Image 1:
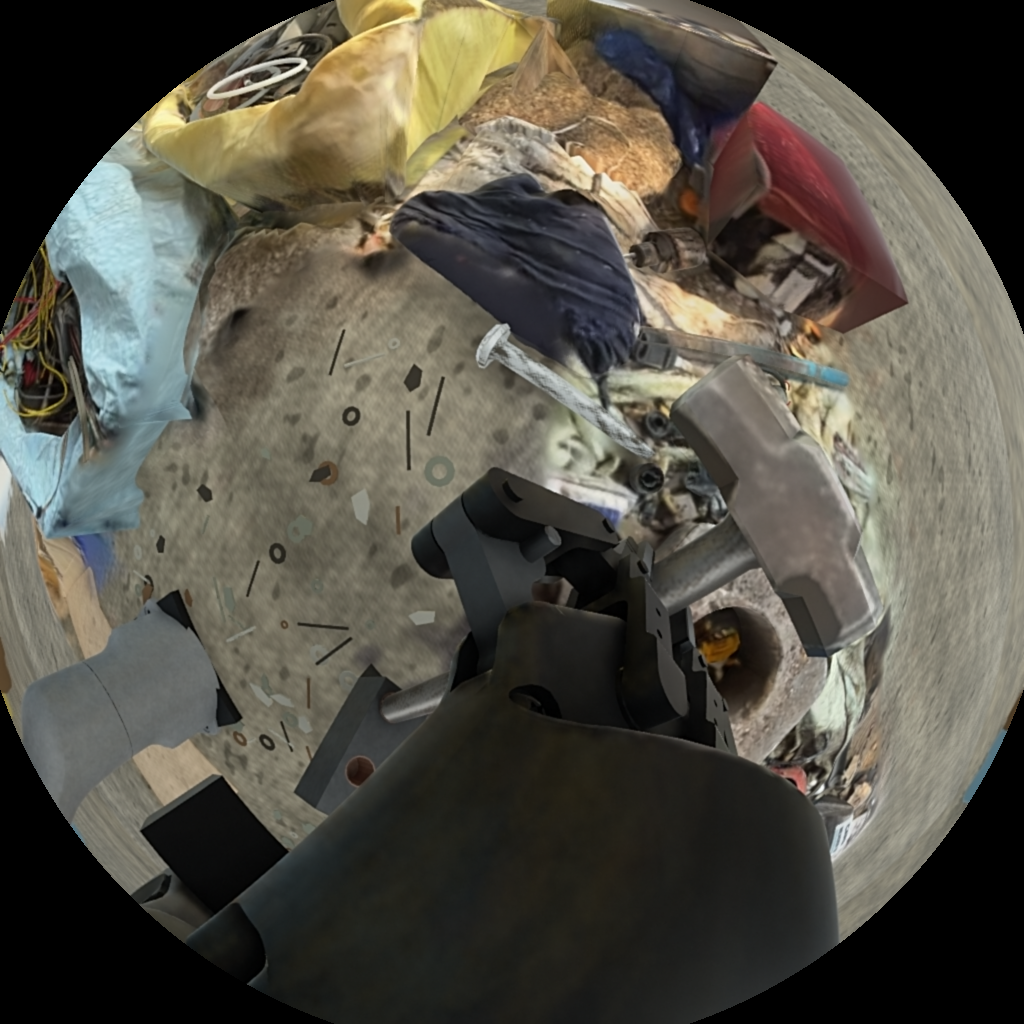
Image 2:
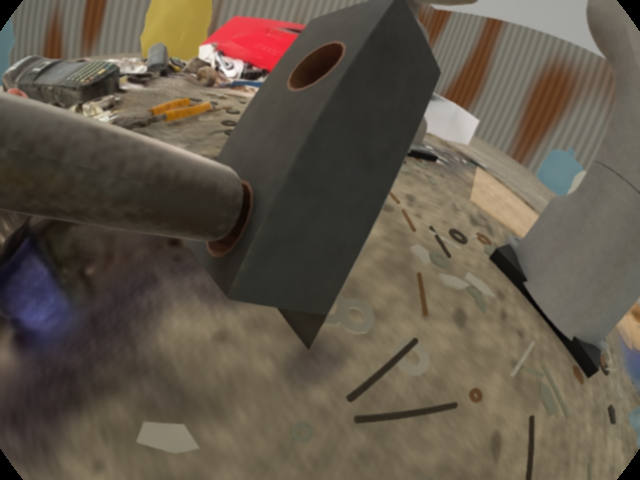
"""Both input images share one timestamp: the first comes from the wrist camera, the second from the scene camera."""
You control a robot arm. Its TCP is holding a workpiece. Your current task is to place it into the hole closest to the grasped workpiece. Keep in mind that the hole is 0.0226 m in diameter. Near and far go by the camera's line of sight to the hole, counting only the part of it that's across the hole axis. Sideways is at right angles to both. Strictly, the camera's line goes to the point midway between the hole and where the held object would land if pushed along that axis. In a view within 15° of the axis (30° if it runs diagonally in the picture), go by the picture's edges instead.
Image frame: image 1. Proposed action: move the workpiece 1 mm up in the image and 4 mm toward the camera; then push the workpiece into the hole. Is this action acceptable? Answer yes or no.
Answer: No. That move goes the wrong way. Tilt the workpiece's rear end 11° down in the image and 5° away from the camera, pivoting on its leading end. Move the workpiece 1 mm up in the image and 4 mm away from the camera. Then push it straight in.
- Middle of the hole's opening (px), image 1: (393, 707)
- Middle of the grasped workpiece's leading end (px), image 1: (393, 709)
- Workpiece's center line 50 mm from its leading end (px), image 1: (428, 697)
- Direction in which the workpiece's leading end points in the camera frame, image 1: [-0.69, 0.54, 0.48]
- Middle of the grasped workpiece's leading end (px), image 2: (220, 204)
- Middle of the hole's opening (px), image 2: (226, 217)
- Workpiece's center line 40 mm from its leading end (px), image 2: (79, 169)
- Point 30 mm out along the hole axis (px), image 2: (135, 177)
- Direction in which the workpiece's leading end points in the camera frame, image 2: [0.53, 0.11, 0.84]
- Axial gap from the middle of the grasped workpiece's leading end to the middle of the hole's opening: 5 mm
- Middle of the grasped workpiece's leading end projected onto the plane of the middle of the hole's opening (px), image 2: (234, 210)
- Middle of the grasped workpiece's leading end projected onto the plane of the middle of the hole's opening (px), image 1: (389, 708)
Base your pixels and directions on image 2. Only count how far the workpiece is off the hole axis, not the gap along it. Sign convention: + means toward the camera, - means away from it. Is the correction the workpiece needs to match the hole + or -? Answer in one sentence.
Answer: The correction is -.
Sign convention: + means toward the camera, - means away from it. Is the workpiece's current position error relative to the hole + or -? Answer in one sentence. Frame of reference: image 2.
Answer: The error is +.
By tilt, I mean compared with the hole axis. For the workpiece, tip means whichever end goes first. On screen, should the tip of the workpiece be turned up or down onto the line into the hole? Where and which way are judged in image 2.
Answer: down
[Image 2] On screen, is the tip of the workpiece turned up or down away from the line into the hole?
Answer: up
